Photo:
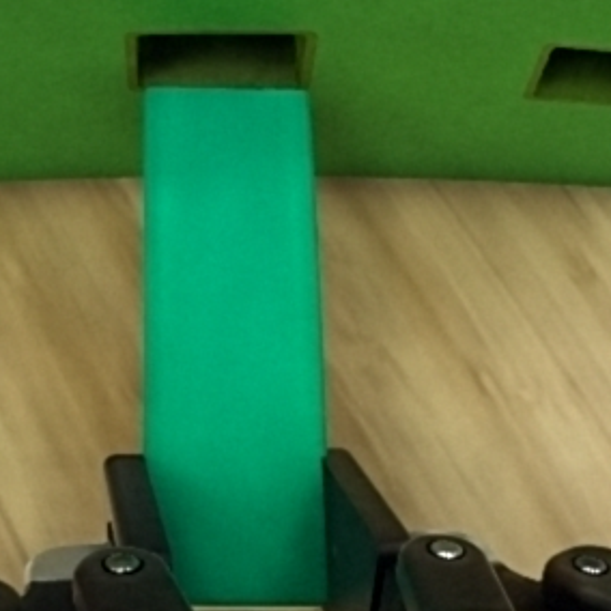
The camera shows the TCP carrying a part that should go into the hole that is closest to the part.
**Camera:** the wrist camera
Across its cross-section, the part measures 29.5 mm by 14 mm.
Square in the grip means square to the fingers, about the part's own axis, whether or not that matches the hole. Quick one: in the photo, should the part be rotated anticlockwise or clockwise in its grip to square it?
It should be rotated clockwise in its grip.
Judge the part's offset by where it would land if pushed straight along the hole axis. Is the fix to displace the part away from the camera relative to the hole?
No
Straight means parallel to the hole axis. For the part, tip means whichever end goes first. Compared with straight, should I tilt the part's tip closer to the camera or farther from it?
Farther from the camera.
